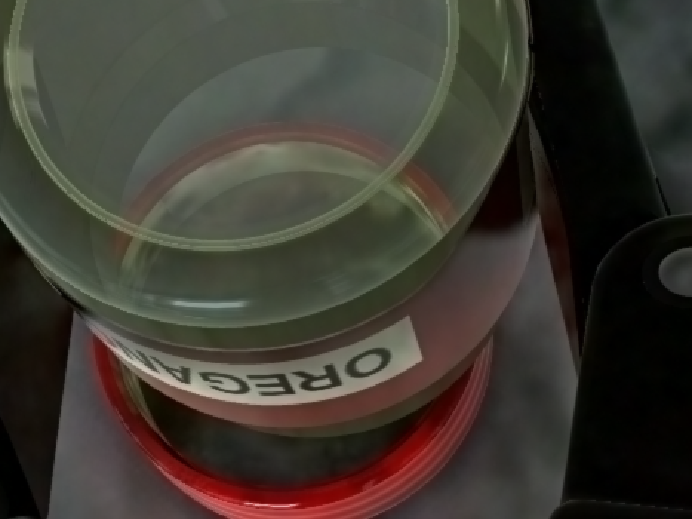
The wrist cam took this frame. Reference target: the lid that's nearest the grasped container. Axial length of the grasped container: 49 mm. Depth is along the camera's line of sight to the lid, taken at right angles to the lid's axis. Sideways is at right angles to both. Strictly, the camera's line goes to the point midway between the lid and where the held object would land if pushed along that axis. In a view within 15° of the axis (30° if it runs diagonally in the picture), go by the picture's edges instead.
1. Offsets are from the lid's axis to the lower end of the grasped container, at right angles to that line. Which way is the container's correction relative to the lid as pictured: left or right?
Left
